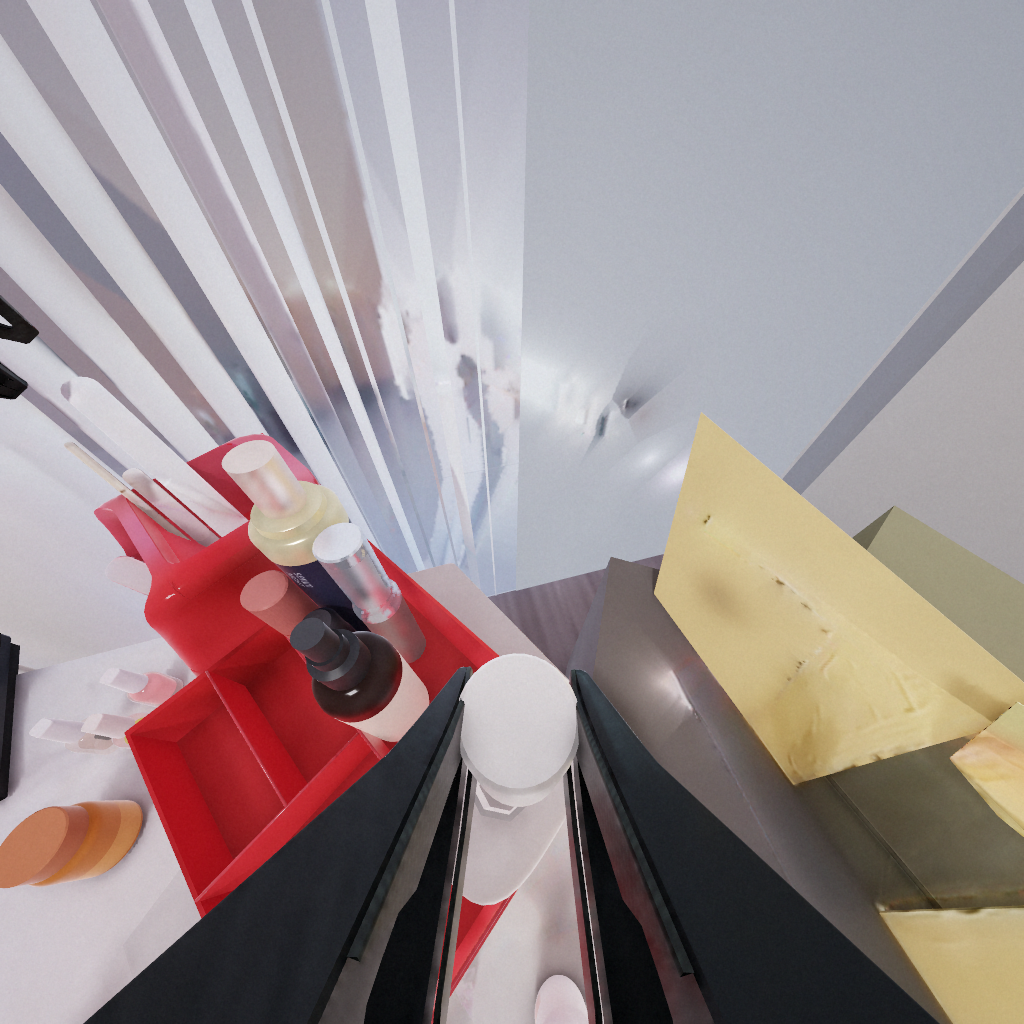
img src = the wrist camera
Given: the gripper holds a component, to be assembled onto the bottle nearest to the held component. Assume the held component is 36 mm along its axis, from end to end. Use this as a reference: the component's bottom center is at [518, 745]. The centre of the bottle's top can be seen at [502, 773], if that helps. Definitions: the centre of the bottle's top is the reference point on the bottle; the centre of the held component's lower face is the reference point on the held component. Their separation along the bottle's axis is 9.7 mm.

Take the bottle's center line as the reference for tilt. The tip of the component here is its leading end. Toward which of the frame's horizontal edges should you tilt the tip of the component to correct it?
Toward the top edge
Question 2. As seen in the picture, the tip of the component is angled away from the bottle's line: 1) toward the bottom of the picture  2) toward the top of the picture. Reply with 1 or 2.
1
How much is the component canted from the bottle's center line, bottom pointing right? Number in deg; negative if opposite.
1
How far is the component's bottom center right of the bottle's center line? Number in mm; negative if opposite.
5
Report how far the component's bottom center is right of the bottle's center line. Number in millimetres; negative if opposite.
5
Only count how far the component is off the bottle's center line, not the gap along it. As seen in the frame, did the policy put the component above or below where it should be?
Above
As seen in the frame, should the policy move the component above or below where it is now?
Below
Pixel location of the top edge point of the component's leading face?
[517, 693]
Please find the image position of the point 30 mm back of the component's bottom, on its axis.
[517, 721]
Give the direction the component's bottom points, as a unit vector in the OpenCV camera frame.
[0.02, 0.66, 0.75]
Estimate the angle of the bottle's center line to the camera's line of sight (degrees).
3°
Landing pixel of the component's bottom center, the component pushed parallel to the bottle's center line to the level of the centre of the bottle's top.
[517, 749]
